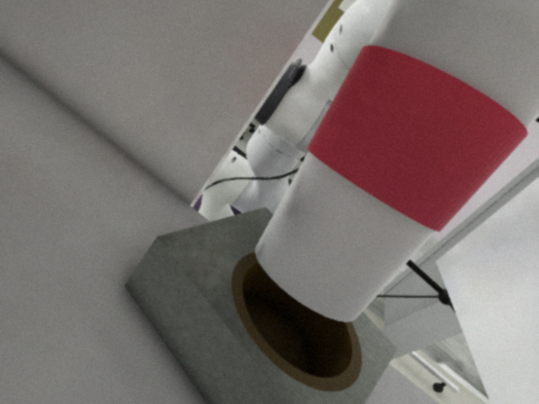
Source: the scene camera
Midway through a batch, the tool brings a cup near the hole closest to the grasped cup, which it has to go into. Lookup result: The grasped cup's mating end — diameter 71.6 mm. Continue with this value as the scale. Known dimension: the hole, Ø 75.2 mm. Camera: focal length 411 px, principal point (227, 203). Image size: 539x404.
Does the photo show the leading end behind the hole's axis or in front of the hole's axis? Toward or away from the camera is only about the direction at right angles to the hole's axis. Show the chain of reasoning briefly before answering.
Leading end at (305, 279), hole at (298, 313)
Gap along the axis ≈ 14.6 mm
Pushed straight in, it lands at (290, 294)
Its miss has a component of 6.6 px away from the viewer
Scale that way ≈ 0.97 px/mm
Offset = 6.6 / 0.97 = 6.8 mm
=> behind
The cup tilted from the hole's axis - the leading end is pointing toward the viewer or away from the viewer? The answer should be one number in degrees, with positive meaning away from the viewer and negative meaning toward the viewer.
-11
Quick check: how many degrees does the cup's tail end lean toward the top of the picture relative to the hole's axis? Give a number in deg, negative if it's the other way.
+9
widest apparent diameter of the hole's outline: 141 px
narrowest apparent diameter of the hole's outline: 76 px
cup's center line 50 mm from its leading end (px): (356, 207)
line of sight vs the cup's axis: 71°
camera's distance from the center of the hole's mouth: 24.4 cm
